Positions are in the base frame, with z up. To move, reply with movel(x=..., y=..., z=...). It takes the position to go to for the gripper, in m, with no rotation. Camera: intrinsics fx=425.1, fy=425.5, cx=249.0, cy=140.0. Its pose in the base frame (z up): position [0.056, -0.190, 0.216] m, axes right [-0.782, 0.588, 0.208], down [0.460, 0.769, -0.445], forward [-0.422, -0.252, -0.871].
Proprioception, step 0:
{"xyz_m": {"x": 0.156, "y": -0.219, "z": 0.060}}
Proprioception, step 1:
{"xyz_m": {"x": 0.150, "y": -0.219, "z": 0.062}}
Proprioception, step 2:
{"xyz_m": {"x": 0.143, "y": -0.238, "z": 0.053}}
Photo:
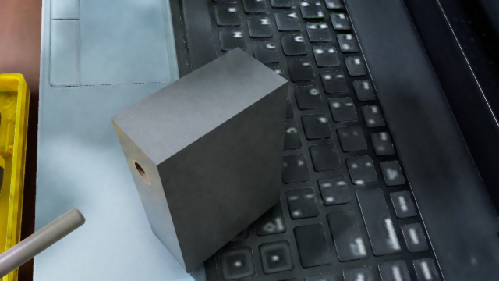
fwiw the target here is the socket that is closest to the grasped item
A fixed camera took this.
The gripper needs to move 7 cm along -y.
movel(x=0.143, y=-0.308, z=0.053)
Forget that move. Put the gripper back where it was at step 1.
movel(x=0.150, y=-0.219, z=0.062)
